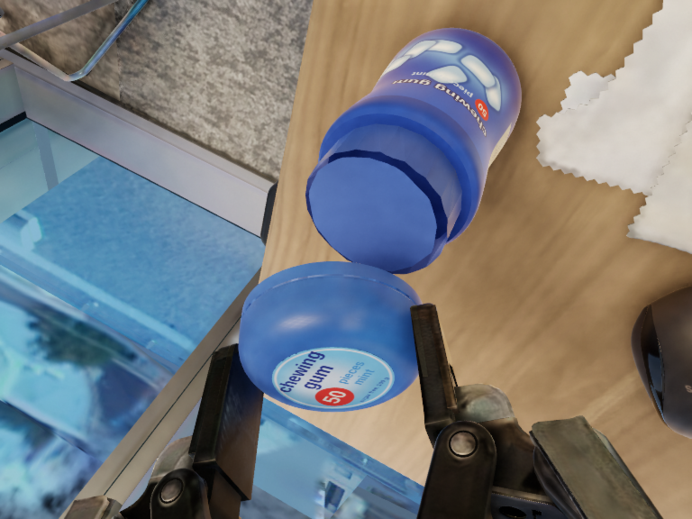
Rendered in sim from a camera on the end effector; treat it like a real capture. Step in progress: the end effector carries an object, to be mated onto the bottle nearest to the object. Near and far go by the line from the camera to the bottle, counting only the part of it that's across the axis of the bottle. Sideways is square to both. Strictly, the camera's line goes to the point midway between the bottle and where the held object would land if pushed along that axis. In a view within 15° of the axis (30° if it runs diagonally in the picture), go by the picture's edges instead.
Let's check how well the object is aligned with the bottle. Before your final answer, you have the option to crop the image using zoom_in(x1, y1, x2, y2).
zoom_in(160, 50, 540, 430)
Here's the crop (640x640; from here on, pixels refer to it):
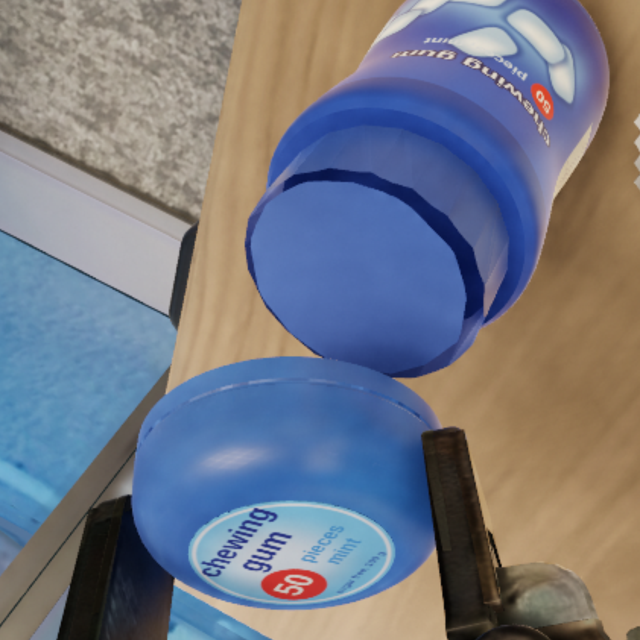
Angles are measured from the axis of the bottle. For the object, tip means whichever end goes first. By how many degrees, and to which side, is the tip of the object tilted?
24° to the left
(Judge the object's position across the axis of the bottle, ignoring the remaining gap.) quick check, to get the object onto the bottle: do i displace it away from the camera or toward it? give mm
toward the camera, 18 mm
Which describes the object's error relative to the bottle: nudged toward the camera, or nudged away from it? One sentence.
It's nudged away from the camera.
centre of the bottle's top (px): (353, 283)
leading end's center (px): (292, 453)
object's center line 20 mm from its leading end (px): (291, 552)
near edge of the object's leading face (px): (349, 356)
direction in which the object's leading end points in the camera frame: [-0.01, -0.73, 0.68]
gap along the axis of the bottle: 27 mm
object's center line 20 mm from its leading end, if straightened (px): (241, 538)
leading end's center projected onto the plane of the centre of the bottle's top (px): (348, 360)
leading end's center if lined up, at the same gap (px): (293, 376)
